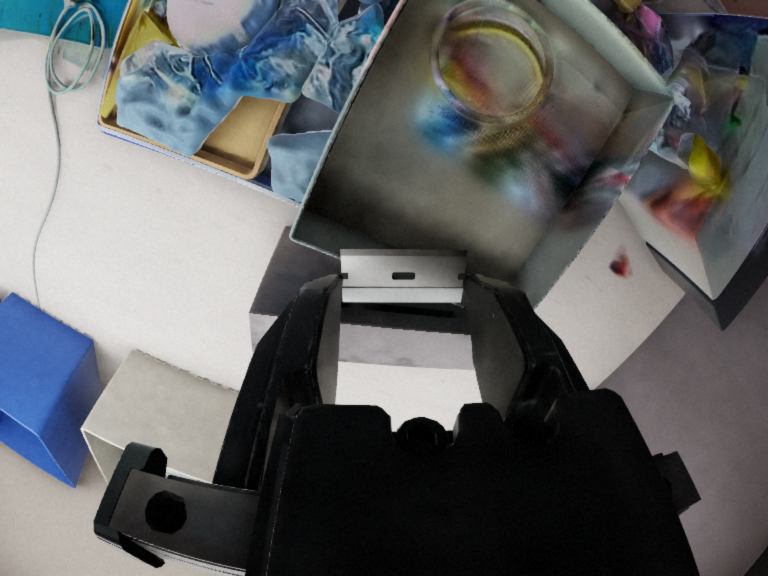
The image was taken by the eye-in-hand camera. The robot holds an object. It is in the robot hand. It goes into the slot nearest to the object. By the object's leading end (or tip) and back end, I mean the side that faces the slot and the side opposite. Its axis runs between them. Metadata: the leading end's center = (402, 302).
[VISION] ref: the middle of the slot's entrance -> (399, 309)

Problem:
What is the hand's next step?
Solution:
Swing the object's back end 9.6° right, pivoting on its leading end. Turn it 3.3° counterclockwise, as seen from its back end. Shift the object 5.4 mm to the far side. Then guide it straight in.

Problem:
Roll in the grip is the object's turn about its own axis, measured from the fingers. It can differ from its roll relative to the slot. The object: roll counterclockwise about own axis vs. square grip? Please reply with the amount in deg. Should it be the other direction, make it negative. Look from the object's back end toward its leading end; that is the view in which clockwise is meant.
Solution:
0.4
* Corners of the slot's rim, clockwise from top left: (340, 299), (454, 311), (456, 318), (339, 306)
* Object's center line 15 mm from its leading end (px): (404, 262)
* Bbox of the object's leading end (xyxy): [342, 301, 460, 303]
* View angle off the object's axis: 54.7°
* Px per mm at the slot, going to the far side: 1.7
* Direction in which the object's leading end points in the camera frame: [-0.01, 0.84, 0.55]
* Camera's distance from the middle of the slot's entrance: 12.1 cm
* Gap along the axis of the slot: 7.1 mm
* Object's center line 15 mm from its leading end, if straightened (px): (412, 263)
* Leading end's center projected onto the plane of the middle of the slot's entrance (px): (398, 318)
